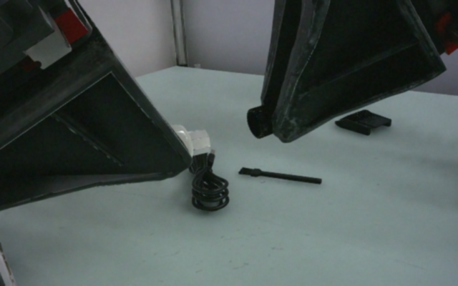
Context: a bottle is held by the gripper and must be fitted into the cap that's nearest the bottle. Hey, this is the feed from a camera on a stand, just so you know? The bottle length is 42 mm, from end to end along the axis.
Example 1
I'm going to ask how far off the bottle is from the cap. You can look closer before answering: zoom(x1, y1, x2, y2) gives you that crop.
zoom(180, 80, 300, 200)
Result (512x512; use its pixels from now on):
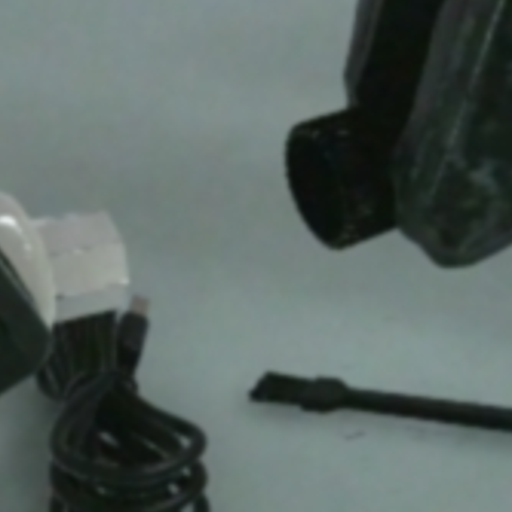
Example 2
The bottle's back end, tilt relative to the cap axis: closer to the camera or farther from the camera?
closer
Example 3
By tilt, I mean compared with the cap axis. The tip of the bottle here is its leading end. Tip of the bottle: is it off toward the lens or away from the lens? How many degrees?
Away from the lens, 8°
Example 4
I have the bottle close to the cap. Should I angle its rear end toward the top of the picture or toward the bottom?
Bottom
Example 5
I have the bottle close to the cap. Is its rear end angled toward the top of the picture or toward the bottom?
Top
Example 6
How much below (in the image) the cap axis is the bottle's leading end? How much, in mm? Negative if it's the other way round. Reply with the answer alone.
0
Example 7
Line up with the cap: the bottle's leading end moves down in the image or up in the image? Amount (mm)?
0 mm
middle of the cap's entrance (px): (315, 188)
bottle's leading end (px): (103, 258)
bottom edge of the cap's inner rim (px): (333, 241)
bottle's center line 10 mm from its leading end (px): (23, 275)
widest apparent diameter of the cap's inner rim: 113 px
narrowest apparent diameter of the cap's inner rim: 47 px
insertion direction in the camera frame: [0.88, -0.31, 0.35]
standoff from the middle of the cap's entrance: 28 mm
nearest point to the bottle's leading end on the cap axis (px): (103, 261)
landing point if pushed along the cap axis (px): (315, 185)
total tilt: 10°
